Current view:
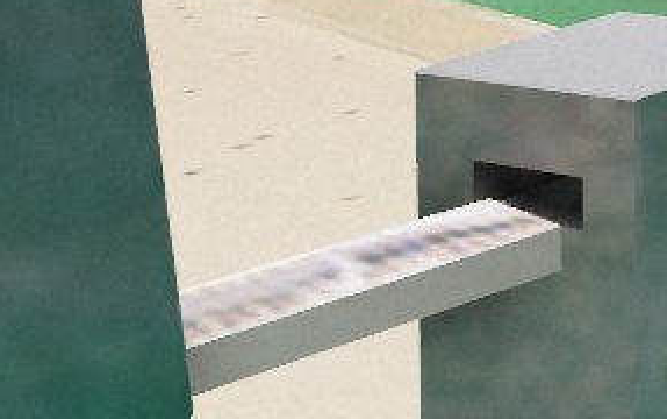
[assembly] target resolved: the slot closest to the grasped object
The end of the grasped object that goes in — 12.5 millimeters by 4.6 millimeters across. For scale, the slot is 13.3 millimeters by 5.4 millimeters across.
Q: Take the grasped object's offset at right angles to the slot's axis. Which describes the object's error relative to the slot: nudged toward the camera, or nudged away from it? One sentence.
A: It's nudged toward the camera.
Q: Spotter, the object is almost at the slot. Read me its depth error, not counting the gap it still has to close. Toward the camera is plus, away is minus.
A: +0.7 mm
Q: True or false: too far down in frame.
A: True
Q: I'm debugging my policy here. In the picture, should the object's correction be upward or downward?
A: Upward
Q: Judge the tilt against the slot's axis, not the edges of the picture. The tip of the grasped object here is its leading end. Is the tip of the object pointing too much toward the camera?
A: Yes
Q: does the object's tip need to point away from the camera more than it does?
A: yes
